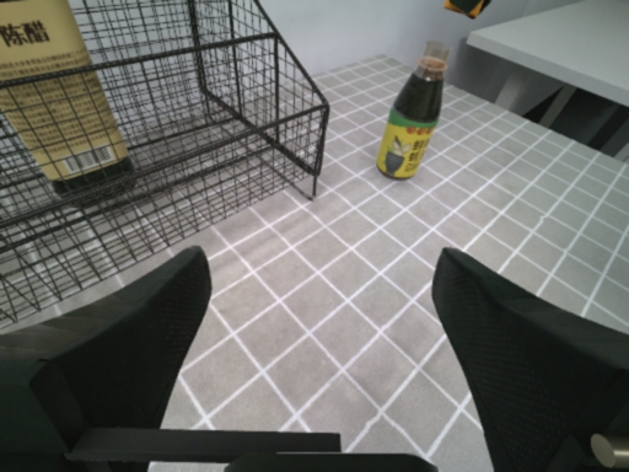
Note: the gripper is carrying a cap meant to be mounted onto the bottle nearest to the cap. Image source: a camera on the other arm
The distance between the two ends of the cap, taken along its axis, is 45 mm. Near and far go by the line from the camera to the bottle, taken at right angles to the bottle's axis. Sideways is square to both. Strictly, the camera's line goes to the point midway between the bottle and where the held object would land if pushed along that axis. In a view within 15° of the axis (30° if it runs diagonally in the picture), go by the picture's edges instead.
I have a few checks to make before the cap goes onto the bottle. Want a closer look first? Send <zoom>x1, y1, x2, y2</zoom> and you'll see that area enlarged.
<zoom>380, 0, 510, 130</zoom>
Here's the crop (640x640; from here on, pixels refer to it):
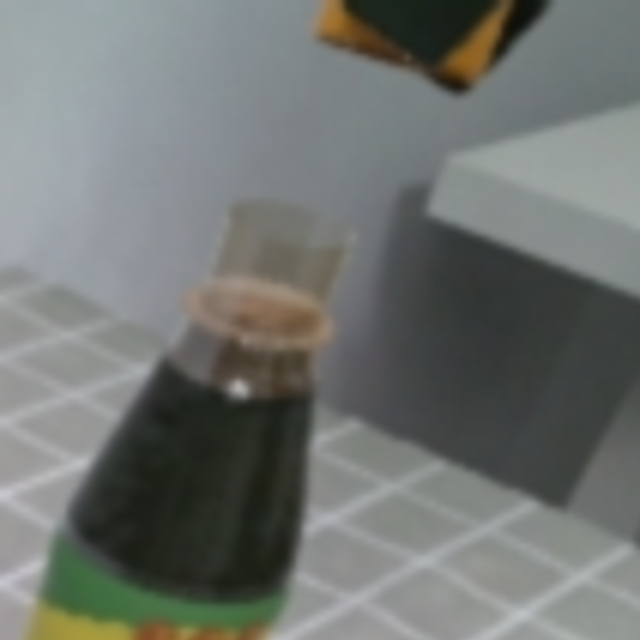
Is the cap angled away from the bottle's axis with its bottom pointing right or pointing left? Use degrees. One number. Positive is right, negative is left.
-3
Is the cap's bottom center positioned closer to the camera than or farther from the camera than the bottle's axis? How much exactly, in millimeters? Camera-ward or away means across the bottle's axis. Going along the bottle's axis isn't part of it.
Can't tell exactly from this view: somewhere between 13.0 mm closer and 2.0 mm farther. I'd look again from closer, or from another side.
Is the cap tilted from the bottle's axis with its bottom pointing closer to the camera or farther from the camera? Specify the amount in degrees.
Closer, 14°
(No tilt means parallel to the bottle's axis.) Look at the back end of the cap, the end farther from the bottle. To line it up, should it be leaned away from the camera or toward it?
Toward it
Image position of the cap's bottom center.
(393, 59)
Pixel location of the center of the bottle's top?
(263, 299)
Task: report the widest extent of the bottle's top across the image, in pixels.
126 px
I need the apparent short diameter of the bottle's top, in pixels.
43 px
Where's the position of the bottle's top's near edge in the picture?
(255, 321)
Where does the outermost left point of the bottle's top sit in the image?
(201, 284)
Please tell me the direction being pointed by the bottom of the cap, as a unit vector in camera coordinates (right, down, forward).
[-0.23, 0.78, 0.58]
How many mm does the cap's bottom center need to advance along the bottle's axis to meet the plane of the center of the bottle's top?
43.8 mm
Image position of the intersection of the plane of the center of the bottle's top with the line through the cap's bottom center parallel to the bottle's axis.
(298, 312)
